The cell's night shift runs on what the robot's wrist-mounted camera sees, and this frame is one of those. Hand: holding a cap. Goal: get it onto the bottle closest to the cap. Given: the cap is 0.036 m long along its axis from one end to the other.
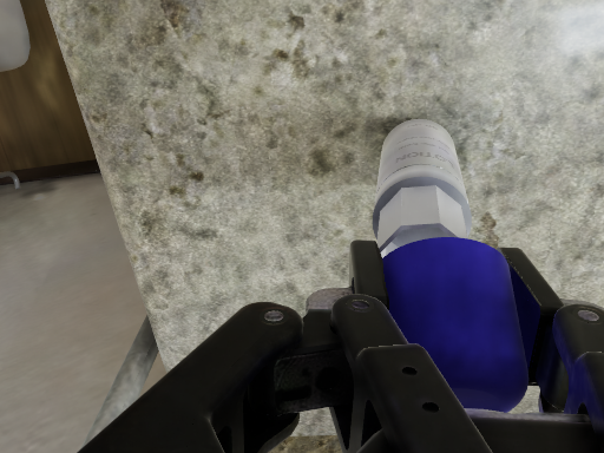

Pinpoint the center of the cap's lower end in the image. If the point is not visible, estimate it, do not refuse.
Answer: (439, 277)
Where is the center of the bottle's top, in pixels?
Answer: (422, 265)
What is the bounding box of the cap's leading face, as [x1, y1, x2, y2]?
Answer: [373, 237, 509, 311]
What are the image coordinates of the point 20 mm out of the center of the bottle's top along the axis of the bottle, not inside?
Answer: (424, 299)
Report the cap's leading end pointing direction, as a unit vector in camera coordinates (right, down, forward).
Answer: [0.06, -0.78, 0.62]
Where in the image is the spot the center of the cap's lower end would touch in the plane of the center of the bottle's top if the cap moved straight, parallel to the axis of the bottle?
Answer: (435, 243)
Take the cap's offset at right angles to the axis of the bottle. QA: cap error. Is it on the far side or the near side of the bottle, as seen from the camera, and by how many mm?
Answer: Near side, 7 mm
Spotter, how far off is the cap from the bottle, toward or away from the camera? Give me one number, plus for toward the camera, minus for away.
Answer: +7 mm
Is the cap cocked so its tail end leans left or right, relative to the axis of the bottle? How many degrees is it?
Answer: 0°
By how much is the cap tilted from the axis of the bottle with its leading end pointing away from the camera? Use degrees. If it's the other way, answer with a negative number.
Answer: -27
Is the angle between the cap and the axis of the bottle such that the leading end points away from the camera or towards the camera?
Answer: Towards
